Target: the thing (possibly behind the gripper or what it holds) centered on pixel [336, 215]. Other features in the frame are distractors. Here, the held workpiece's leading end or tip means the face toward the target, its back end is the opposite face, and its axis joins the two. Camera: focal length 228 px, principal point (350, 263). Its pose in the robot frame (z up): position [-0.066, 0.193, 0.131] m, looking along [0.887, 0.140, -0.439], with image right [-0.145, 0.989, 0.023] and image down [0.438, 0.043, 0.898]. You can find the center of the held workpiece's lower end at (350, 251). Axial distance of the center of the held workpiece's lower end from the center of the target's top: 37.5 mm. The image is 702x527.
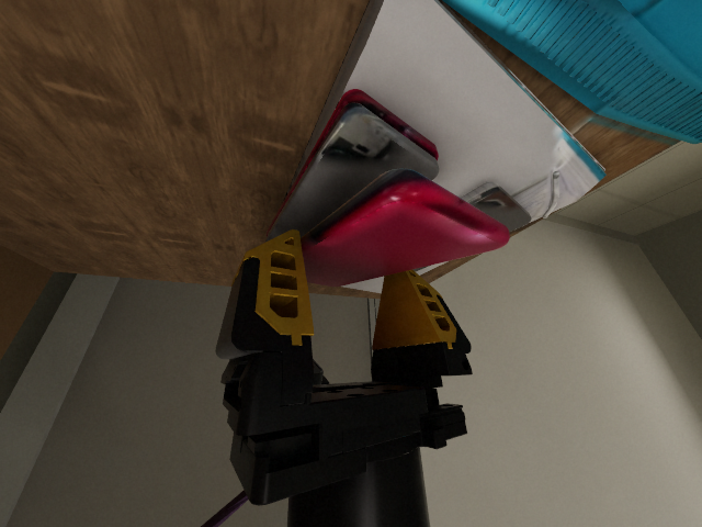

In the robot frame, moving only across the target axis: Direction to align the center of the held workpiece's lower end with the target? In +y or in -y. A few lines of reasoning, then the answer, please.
Move right ≈ -9.5 mm, along [-0.12, 0.99, 0.00]
Move away from the camera ≈ 12.2 mm, along [0.99, 0.12, 0.00]
y: -9.5 × 0.99 + 12.2 × 0.12 = -7.9 mm
Answer: -y

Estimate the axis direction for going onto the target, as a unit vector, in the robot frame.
[0.00, 0.00, -1.00]

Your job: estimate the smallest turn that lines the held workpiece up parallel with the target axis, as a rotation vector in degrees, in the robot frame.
[-4, -10, 0]

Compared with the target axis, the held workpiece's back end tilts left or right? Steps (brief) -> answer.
Leading end at (350, 251)
10 mm back along its center line: (349, 267)
If it were straight, that would be at (350, 266)
The difference has a component of 1.4 px left
At about 1.63 px/mm, that's 1.4 / 1.63 = 0.9 mm
Its back end leans asin(0.9 / 10) = 5° that way, so its leading end points right
Answer: Left

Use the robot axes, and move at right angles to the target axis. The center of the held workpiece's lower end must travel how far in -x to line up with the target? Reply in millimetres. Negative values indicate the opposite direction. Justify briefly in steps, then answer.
Move right ≈ -9.5 mm, along [-0.12, 0.99, 0.00]
Move away from the camera ≈ 12.2 mm, along [0.99, 0.12, 0.00]
x: -9.5 × -0.12 + 12.2 × 0.99 = 13.2 mm
Answer: -13.2

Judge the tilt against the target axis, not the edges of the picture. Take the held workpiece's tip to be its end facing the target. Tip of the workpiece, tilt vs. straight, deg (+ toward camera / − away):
10°

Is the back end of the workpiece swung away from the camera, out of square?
Yes

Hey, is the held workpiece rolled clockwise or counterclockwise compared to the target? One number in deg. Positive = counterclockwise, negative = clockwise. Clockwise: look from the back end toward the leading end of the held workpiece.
0

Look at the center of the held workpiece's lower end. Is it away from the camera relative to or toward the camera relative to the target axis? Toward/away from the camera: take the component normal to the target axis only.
Toward

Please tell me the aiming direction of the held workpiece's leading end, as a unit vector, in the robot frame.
[-0.18, 0.06, -0.98]

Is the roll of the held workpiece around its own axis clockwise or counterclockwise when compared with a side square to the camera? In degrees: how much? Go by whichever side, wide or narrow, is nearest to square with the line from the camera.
32° clockwise
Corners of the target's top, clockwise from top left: (350, 107), (444, 172), (330, 262), (264, 244)
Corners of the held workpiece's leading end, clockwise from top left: (265, 264), (398, 156), (513, 227), (336, 279)
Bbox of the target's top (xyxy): [264, 107, 444, 262]
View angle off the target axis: 52°
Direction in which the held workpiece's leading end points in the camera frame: [0.07, -0.96, 0.28]
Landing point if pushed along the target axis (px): (349, 205)
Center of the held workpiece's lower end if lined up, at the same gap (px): (336, 260)
